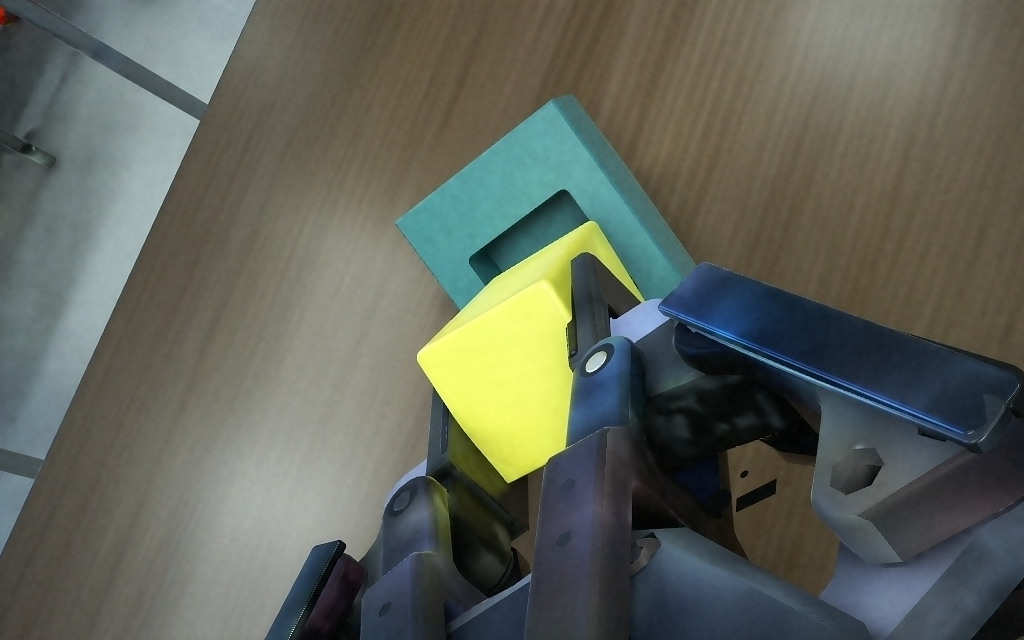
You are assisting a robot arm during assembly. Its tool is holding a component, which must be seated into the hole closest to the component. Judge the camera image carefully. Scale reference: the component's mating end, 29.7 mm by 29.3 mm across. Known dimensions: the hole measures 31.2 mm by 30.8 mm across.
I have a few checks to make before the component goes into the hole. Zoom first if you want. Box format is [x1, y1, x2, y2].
[360, 110, 760, 510]
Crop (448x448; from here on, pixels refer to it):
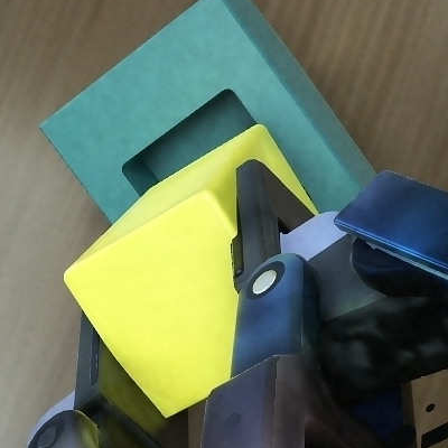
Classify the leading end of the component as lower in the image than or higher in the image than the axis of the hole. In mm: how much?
lower, 4.4 mm
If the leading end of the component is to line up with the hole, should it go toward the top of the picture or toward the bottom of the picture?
up
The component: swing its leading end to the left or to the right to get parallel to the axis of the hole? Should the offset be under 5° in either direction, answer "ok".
ok
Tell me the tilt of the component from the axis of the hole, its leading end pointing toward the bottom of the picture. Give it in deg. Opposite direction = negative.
-1
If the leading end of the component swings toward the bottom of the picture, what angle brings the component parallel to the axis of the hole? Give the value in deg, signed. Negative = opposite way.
1
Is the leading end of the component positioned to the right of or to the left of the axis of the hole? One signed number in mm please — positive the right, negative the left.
6.8
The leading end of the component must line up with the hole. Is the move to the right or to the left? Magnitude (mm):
left, 6.8 mm
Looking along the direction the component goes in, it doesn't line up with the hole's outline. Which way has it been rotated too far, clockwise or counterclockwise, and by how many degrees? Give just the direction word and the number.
clockwise 5
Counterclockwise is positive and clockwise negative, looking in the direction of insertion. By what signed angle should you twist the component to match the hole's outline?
+5°
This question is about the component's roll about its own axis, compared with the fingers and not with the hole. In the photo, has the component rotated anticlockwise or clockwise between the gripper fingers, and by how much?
It has rotated 6° clockwise between the fingers.
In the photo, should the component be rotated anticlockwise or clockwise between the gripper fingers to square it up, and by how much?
It should be rotated 6° anticlockwise between the fingers.
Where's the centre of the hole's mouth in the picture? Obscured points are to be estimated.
(215, 185)
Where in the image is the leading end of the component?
(240, 216)
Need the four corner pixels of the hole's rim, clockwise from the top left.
(118, 167), (229, 85), (316, 204), (202, 281)
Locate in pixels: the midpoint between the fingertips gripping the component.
(205, 258)
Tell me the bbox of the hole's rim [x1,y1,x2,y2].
[118, 85, 316, 281]
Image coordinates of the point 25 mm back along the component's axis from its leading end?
(218, 250)
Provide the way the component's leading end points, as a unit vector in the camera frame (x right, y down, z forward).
[0.22, -0.27, 0.94]
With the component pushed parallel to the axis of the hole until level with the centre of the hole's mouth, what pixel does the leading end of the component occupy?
(246, 207)
